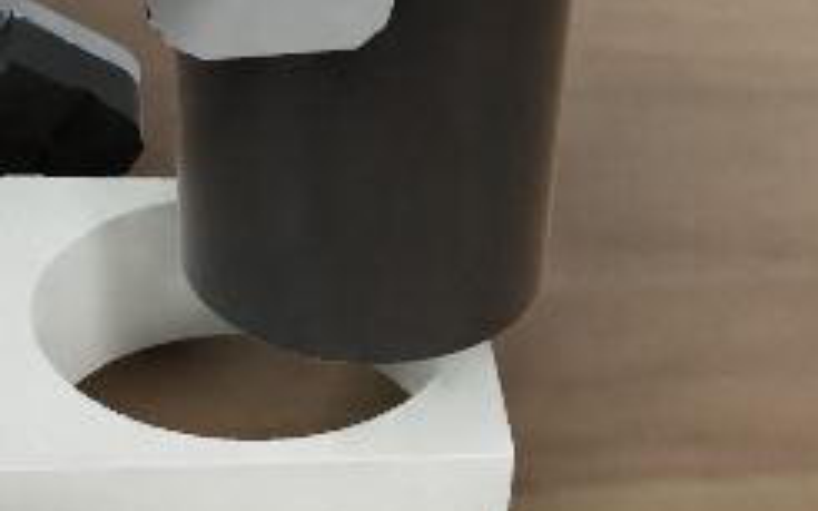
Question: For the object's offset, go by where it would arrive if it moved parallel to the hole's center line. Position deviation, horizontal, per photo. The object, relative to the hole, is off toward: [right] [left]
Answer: Right
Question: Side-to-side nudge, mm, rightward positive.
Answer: -11 mm
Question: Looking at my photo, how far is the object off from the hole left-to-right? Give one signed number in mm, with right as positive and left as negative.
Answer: +11 mm
